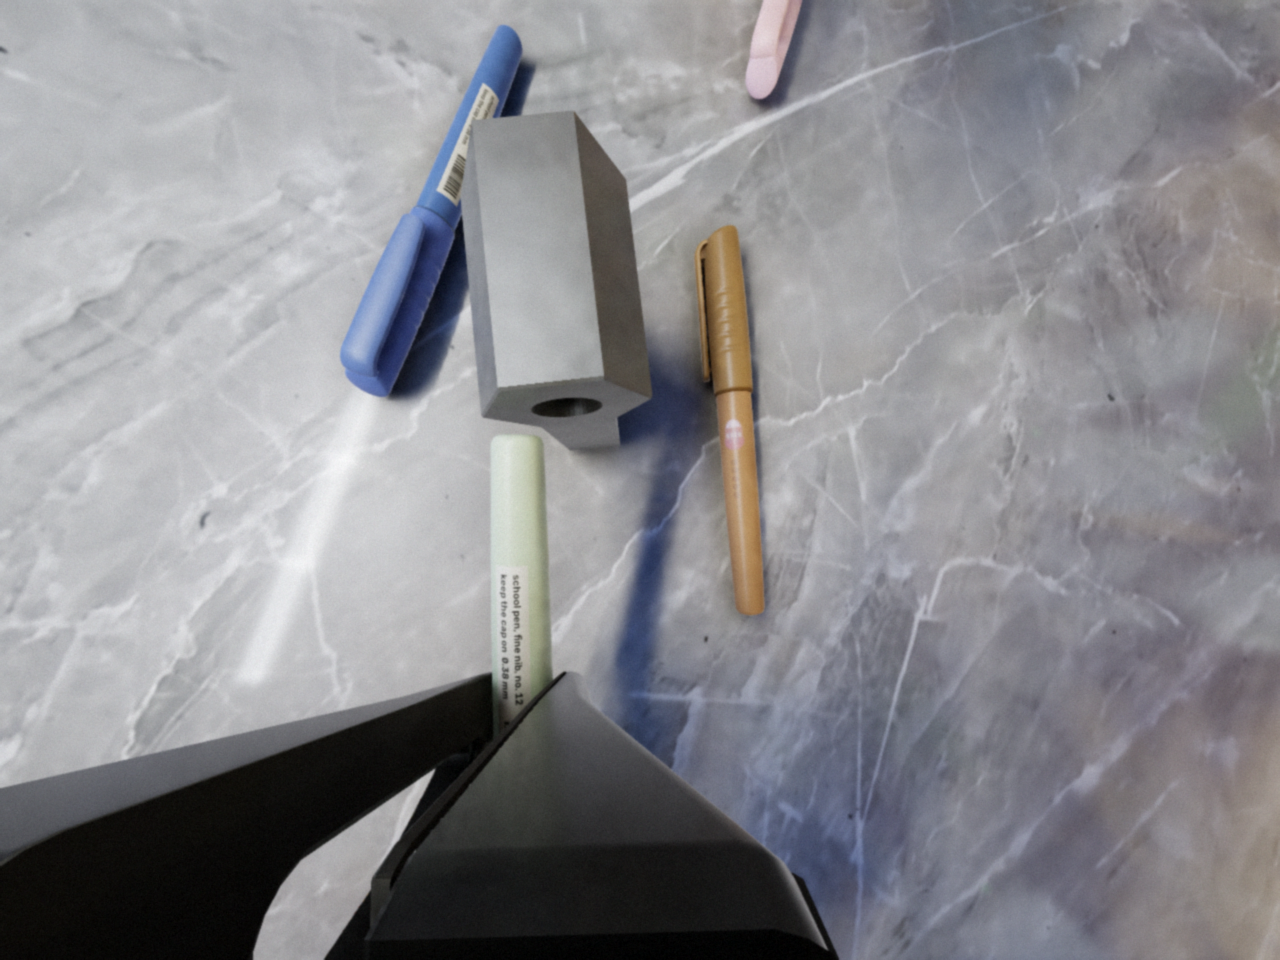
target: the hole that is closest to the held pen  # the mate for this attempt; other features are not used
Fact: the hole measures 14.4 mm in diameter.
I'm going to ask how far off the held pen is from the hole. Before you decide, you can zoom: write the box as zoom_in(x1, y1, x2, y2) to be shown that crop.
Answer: zoom_in(360, 280, 720, 640)
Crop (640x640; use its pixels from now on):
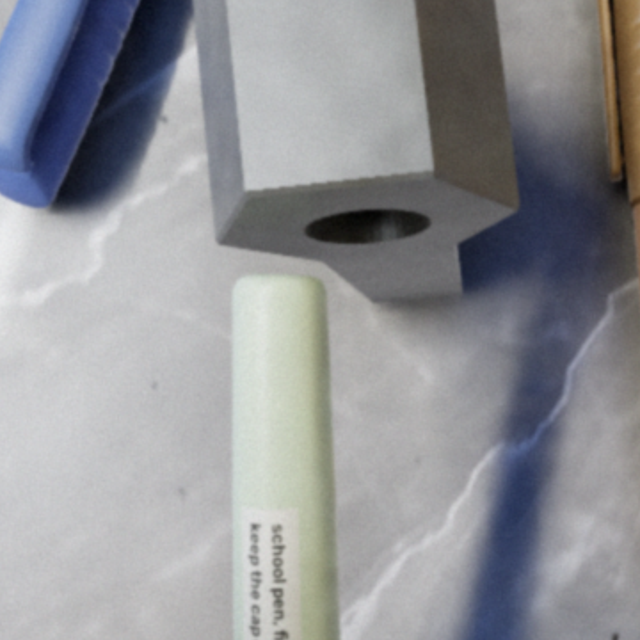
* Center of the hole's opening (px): (368, 227)
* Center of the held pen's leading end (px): (280, 274)
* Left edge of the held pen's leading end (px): (233, 273)
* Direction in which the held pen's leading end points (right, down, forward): [0.01, -1.00, -0.10]
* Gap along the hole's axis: 5.0 mm
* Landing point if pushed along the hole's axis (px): (275, 228)
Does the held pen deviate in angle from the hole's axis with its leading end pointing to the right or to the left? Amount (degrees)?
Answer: Right, 5 deg
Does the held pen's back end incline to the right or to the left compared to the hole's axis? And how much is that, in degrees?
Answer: Left, 5 deg
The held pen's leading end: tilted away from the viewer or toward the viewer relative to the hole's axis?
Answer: Toward
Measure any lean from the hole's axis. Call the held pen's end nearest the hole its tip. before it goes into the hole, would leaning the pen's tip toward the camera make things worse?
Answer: yes
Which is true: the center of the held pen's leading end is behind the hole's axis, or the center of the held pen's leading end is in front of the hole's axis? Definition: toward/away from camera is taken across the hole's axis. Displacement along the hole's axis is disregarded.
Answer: In front
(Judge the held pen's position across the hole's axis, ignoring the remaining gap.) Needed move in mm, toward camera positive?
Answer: -2.0 mm
